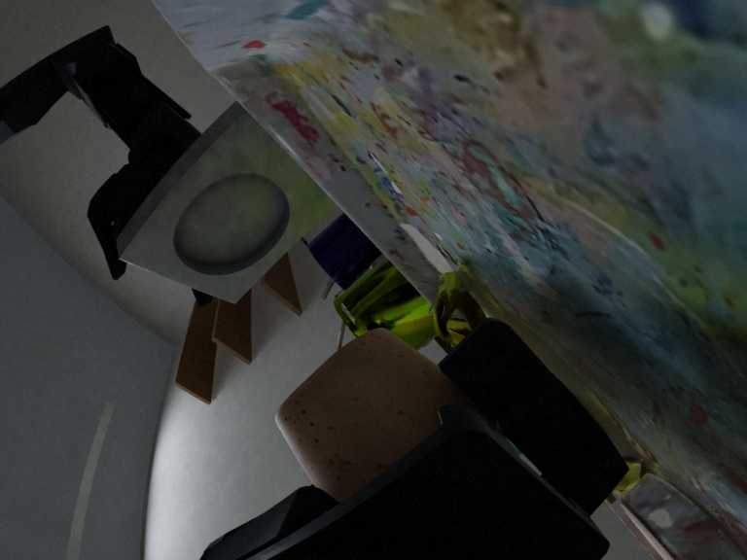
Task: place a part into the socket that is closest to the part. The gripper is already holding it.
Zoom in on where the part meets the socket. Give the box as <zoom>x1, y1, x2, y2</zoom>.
<zoom>120, 20, 530, 430</zoom>
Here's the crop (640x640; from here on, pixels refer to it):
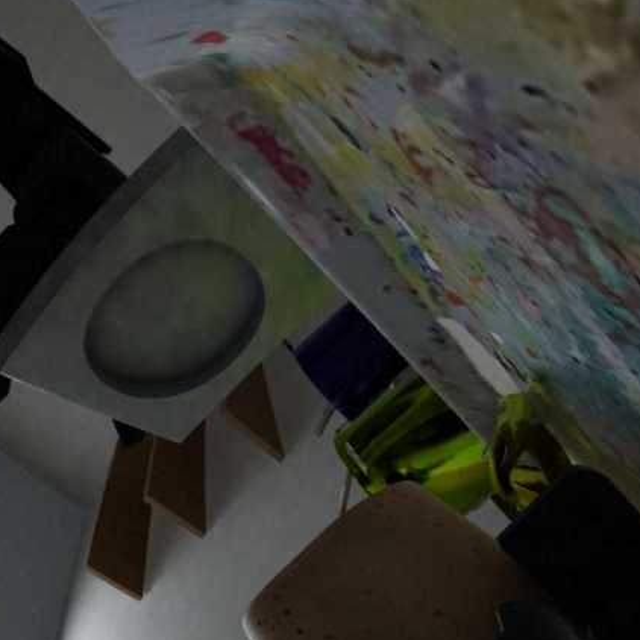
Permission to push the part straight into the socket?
No. Swing the part's back end 6° left and 6° toward the camera, pivoting on its leading end. Shift the part 2.0 mm left and 10.7 mm toward the camera. Then push it straight in.
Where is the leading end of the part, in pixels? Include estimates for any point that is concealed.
[331, 554]
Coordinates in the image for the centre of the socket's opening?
[179, 326]
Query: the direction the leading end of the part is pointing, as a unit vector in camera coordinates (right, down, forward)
[-0.68, -0.67, 0.31]
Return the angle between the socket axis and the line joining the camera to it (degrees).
43
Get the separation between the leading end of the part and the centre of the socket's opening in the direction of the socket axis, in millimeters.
118.5
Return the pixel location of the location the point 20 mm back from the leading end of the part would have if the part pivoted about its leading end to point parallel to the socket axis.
[365, 600]
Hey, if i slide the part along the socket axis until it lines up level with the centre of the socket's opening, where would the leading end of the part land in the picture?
[191, 338]
